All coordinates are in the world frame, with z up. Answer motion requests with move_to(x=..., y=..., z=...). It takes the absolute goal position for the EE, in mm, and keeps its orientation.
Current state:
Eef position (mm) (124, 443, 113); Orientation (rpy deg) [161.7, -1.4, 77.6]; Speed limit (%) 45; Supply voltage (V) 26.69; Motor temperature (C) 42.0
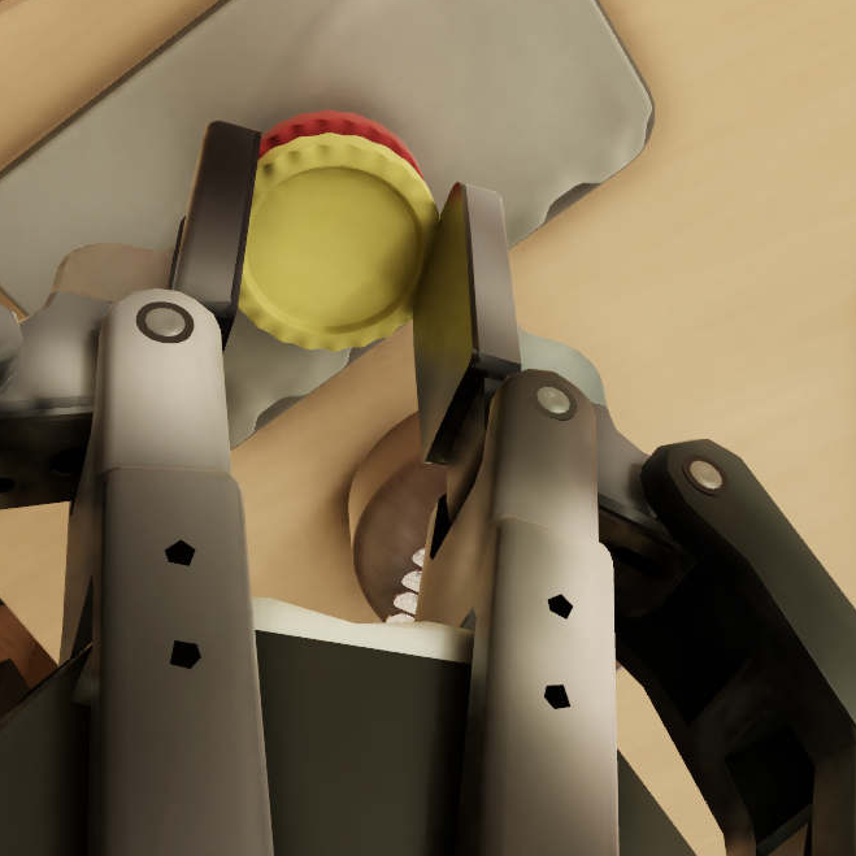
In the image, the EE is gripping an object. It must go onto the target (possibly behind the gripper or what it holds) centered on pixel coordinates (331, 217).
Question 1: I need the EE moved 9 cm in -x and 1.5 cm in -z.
move_to(x=34, y=443, z=98)
